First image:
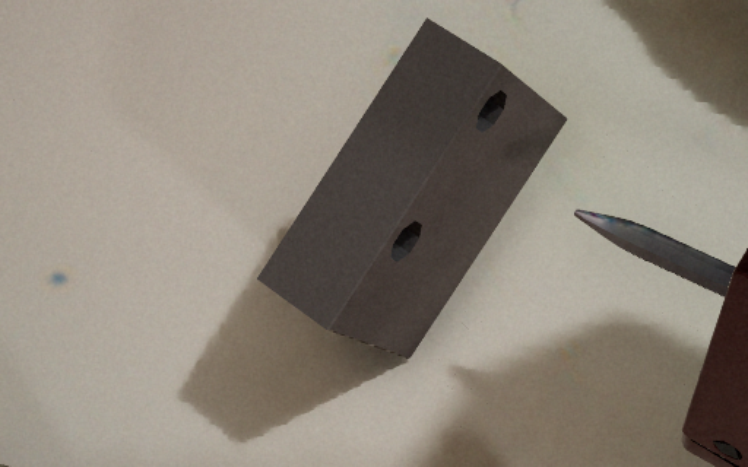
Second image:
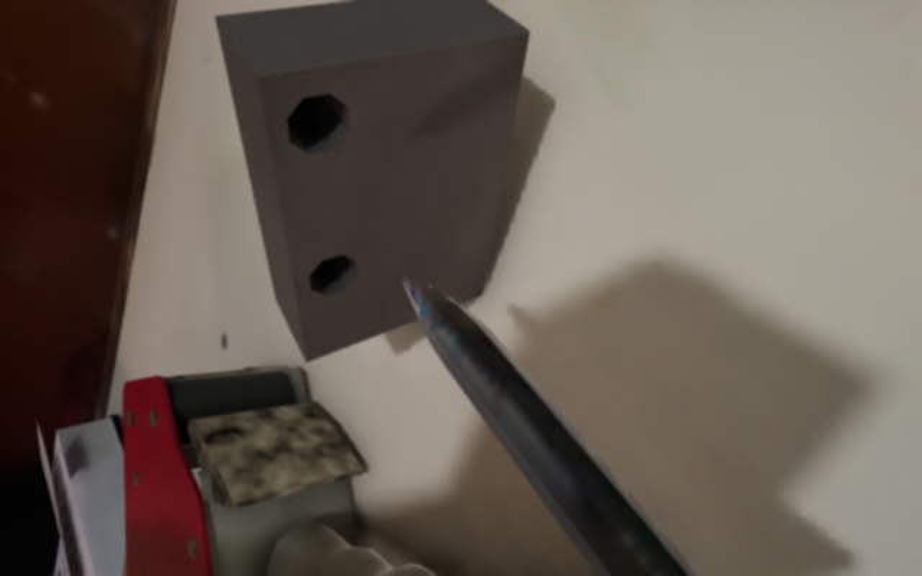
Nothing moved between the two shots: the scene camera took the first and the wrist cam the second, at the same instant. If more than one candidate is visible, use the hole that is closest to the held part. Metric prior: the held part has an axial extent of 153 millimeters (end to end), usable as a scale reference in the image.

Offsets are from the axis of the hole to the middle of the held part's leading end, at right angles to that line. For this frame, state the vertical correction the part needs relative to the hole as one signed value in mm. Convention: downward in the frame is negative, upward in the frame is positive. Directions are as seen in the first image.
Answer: +9.4 mm
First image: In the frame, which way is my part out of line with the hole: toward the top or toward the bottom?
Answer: bottom
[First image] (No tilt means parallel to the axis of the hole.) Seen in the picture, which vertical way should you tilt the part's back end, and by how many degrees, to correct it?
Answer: Down, 8°
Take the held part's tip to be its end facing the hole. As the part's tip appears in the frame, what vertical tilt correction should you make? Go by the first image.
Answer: Tip tilted up
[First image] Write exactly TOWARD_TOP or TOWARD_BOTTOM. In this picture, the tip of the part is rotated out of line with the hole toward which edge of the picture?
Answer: TOWARD_BOTTOM
